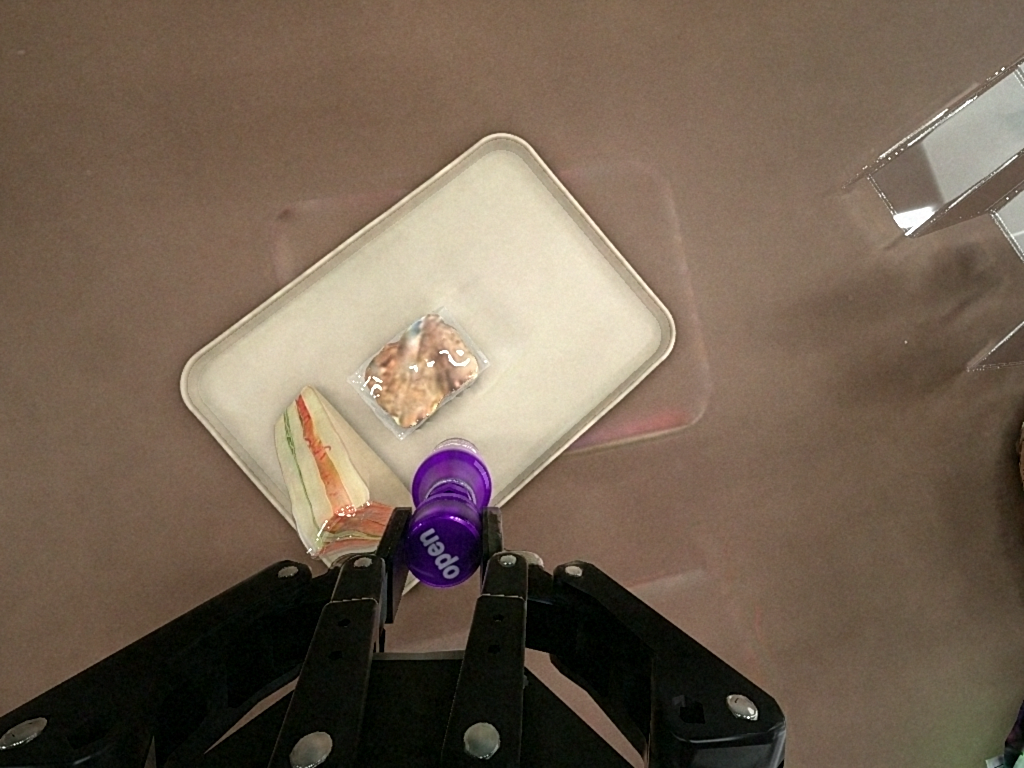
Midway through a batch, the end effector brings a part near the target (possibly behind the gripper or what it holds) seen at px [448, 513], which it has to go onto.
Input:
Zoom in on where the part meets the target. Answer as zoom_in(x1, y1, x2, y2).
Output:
zoom_in(370, 470, 500, 600)
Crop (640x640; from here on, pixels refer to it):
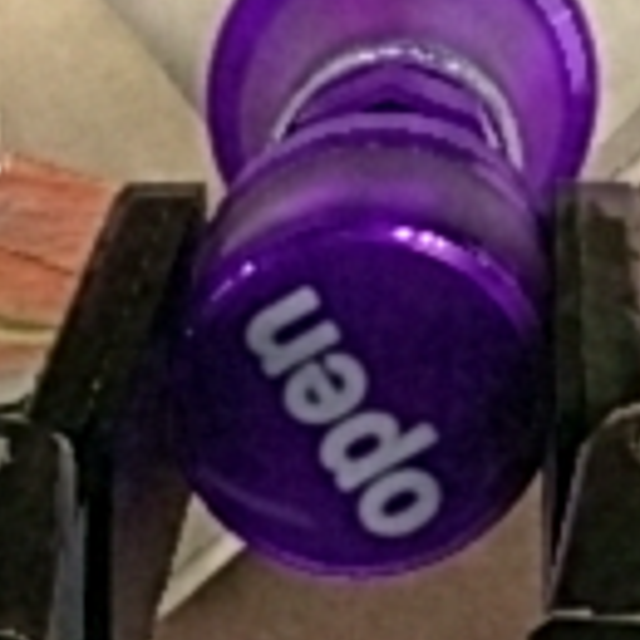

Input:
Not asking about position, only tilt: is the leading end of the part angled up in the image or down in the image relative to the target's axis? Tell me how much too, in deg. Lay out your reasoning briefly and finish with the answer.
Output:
Leading end at (381, 289)
10 mm back along its center line: (370, 353)
If it were straight, that would be at (376, 326)
The difference has a component of 27.3 px down in the image
At about 13.84 px/mm, that's 27.3 / 13.84 = 2.0 mm
Its tail end leans asin(2.0 / 10) = 12° that way, so its leading end points up in the image
So: Up, 12°
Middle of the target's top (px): (388, 212)
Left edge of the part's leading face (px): (193, 291)
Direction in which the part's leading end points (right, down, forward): [-0.07, -0.13, 0.99]
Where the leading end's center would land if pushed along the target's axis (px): (394, 194)
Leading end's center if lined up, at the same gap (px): (375, 310)
